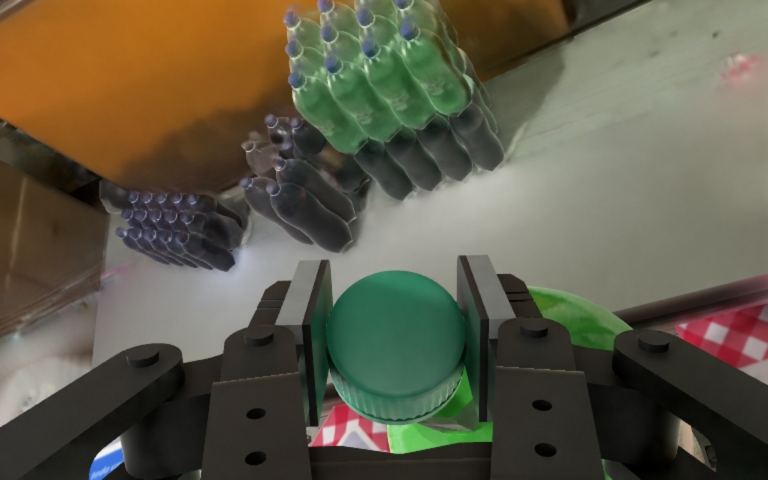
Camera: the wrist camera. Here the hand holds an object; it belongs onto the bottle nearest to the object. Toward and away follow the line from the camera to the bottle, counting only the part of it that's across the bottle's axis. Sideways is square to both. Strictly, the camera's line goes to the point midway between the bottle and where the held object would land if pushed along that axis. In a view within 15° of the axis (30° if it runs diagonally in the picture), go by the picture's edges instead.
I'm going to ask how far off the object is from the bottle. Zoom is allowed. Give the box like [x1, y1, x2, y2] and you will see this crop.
[300, 190, 590, 480]
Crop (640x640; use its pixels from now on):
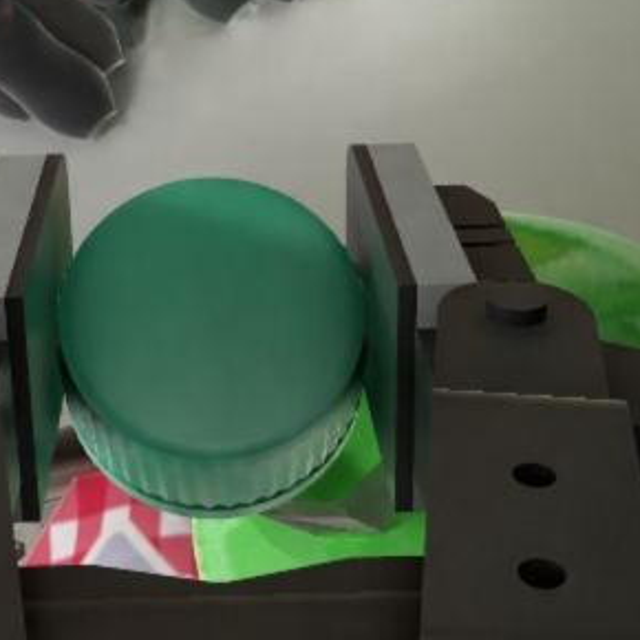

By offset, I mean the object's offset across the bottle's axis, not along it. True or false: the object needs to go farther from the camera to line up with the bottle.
False

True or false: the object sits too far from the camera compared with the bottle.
True

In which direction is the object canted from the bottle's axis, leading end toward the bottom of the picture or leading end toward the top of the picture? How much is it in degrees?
down, 19°

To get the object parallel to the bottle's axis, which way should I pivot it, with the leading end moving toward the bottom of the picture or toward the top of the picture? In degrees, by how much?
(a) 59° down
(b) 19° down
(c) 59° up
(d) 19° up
d

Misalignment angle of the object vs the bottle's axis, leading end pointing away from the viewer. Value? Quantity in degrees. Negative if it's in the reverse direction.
+17

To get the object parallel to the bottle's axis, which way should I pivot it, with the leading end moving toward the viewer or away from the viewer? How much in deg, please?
toward, 17°
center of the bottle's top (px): (306, 403)
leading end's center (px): (213, 371)
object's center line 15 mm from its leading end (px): (211, 313)
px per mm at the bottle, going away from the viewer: 8.3
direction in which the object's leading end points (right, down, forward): [0.03, 0.53, 0.85]
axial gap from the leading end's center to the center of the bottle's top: 0.012 m
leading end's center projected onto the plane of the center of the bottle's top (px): (258, 396)
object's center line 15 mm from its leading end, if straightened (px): (148, 336)
